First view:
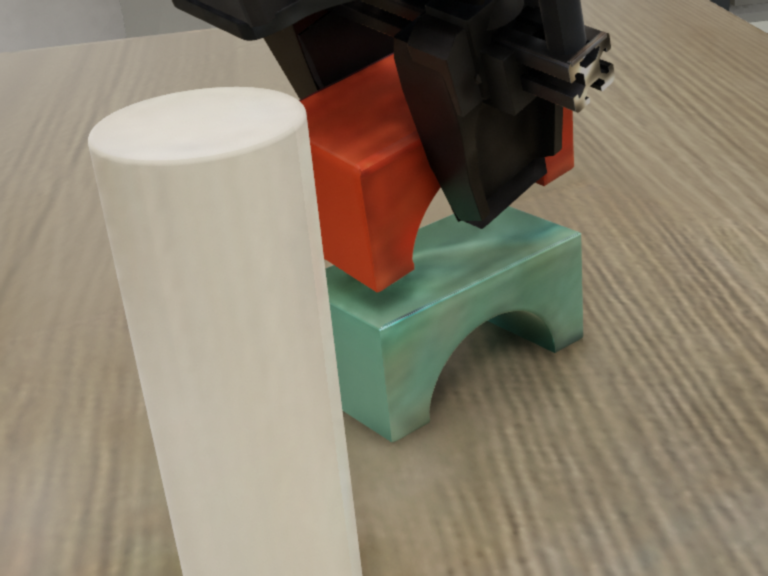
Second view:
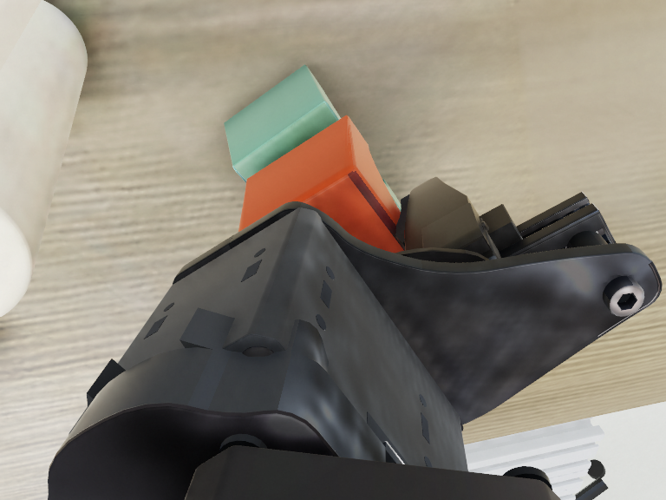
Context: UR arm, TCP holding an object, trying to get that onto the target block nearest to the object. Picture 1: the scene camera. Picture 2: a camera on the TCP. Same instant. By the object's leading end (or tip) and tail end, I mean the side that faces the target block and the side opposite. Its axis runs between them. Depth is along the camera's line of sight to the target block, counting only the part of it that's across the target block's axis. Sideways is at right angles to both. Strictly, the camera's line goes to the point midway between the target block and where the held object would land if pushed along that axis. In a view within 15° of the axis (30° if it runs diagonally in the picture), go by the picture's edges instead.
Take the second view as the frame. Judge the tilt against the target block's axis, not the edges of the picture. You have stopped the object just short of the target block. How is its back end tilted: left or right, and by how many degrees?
Left, 9°

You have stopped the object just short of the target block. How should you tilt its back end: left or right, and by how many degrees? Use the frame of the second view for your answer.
Right, 9°

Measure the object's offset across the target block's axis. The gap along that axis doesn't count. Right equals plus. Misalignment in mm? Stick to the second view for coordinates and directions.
3.4 mm

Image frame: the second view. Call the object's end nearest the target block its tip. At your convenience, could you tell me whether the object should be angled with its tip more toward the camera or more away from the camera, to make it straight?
Toward

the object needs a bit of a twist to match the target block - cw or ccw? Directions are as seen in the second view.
cw

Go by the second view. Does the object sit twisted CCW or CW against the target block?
It sits twisted 2° CCW.

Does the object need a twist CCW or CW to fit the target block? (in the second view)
It needs a 2° twist CW.
